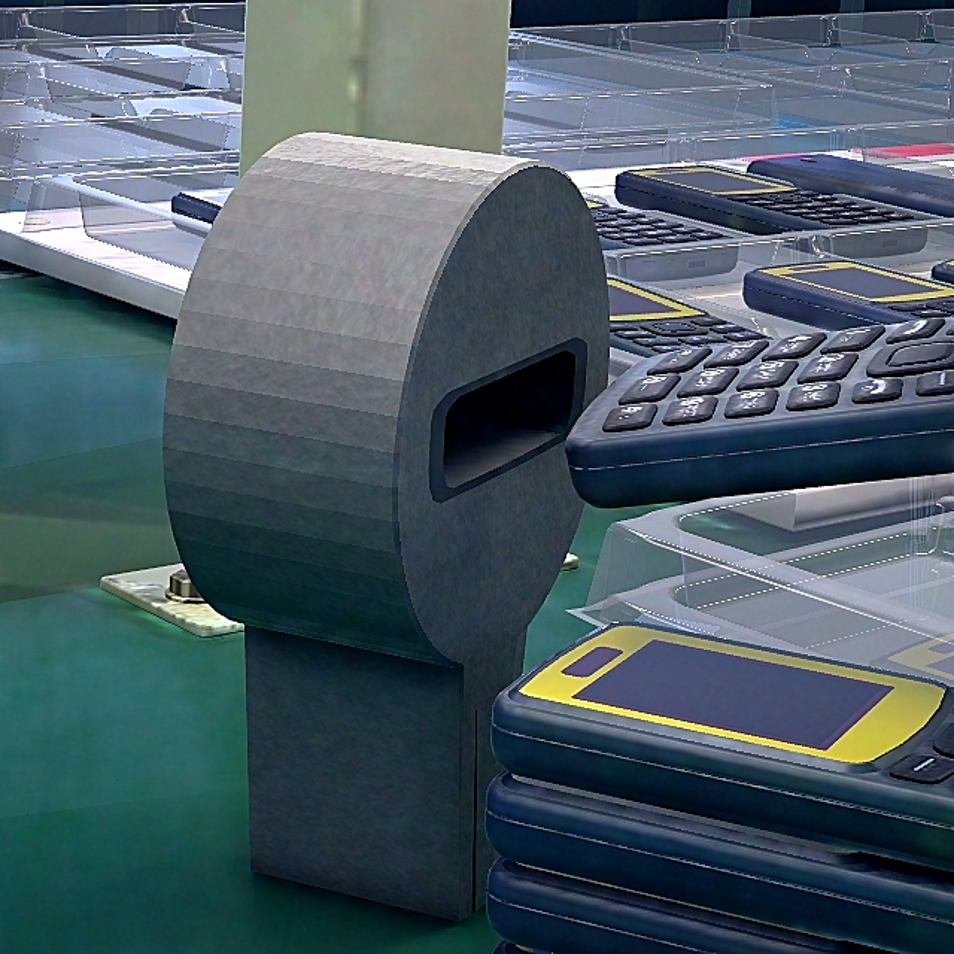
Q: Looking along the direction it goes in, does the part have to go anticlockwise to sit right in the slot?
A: No
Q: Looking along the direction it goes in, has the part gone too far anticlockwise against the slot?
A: Yes
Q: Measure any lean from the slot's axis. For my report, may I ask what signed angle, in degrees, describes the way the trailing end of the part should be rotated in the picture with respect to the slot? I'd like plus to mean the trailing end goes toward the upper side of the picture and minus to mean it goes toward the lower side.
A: -15.2°
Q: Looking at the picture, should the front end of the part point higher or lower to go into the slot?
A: higher
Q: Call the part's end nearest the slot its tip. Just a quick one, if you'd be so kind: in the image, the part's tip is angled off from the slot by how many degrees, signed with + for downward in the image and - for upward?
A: +15.2°
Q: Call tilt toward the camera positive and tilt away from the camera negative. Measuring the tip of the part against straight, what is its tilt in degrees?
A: +1.5°
